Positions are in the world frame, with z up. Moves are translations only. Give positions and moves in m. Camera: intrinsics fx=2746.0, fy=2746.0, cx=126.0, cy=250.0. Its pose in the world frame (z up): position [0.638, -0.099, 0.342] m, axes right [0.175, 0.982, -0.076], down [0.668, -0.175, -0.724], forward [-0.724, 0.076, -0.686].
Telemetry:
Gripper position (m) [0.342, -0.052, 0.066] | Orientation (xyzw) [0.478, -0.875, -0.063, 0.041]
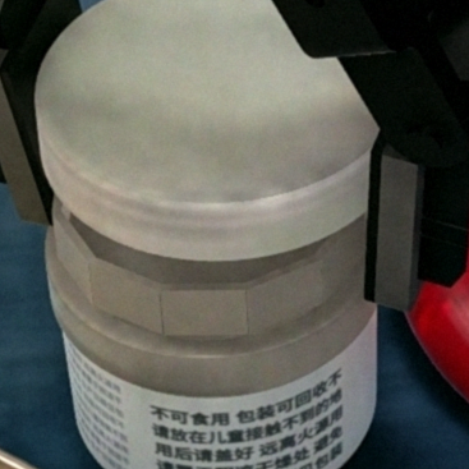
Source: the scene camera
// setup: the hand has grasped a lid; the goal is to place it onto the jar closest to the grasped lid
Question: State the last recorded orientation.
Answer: [0.478, -0.875, -0.063, 0.041]
